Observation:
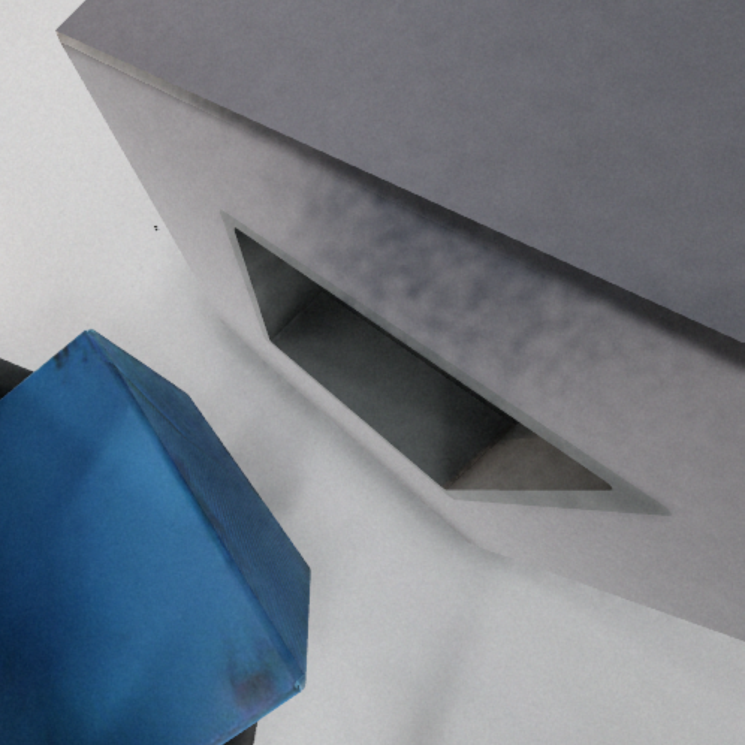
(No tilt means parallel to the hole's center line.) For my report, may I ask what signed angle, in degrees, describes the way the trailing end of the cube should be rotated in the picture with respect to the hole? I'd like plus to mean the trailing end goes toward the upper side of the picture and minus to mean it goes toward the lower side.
-6°

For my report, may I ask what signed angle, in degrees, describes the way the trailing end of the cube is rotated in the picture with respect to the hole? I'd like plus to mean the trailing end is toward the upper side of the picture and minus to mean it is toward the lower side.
+6°

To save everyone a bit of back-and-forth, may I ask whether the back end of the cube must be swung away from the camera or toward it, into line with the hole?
Toward

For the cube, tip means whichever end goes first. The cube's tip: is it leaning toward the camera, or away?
toward

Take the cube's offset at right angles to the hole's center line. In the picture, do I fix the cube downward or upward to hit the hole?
Fix it downward in the picture.

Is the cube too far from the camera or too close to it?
Too close to the camera, by 2.9 mm.

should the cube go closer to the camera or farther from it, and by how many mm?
farther from the camera, 2.9 mm
